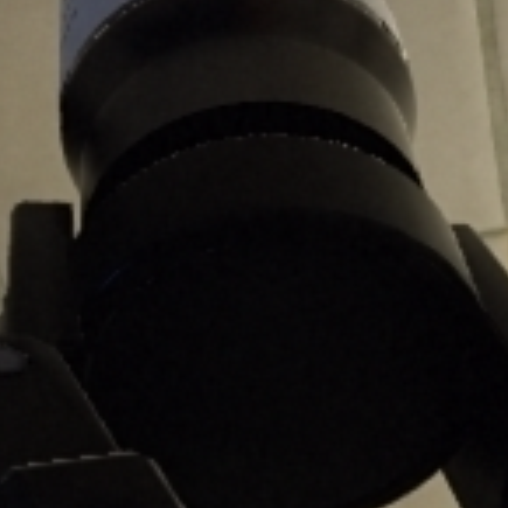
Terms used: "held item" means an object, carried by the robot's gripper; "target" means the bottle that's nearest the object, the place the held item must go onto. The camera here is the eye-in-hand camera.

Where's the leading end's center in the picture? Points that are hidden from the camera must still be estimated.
(258, 299)

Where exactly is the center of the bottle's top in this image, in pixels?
(254, 240)

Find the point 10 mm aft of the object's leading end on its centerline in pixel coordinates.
(270, 363)

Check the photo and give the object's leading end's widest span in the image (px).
405 px

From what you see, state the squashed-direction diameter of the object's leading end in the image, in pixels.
309 px

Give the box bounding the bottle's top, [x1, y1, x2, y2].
[80, 100, 430, 361]

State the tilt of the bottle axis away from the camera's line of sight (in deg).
42.8°

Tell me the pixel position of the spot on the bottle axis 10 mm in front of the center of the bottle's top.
(264, 303)

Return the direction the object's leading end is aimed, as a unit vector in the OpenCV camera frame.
[0.03, -0.49, 0.87]

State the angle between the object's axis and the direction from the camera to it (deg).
41.2°

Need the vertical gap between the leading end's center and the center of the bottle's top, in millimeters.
6.9 mm

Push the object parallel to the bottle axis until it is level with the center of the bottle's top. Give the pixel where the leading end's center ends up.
(251, 256)

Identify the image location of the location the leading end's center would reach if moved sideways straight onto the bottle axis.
(261, 282)

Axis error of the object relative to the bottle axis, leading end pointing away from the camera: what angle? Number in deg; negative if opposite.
4.0

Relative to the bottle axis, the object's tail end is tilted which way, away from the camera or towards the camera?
Towards

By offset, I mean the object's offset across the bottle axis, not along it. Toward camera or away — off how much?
2.5 mm away from the camera.

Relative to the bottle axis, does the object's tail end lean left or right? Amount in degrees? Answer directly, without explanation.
Right, 1.3°

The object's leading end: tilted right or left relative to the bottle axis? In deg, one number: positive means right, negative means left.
-1.3

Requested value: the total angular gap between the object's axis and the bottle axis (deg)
4.2°
